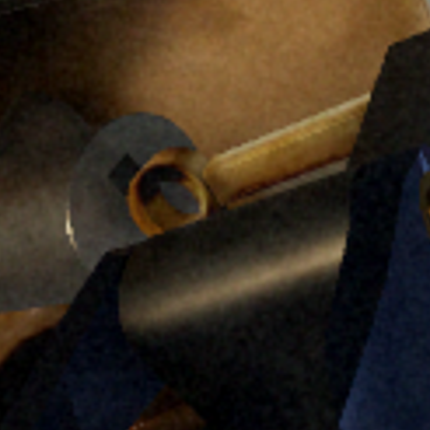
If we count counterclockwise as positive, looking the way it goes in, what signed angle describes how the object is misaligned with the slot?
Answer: -8.7°
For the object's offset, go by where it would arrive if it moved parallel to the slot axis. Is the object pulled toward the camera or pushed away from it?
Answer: pulled
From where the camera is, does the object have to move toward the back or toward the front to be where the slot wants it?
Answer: back
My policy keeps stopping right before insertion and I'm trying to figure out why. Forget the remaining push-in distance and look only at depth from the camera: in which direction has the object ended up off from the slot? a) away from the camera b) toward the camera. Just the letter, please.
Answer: b
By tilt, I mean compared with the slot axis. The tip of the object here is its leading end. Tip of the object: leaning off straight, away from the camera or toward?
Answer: Toward
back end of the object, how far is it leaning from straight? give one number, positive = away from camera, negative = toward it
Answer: +9.0°
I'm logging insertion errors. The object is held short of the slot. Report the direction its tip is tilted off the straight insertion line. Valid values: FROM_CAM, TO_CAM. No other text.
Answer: TO_CAM
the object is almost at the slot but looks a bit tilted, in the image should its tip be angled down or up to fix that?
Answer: its tip should be angled up.
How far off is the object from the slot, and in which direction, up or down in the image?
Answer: 3 mm down
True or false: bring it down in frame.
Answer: False
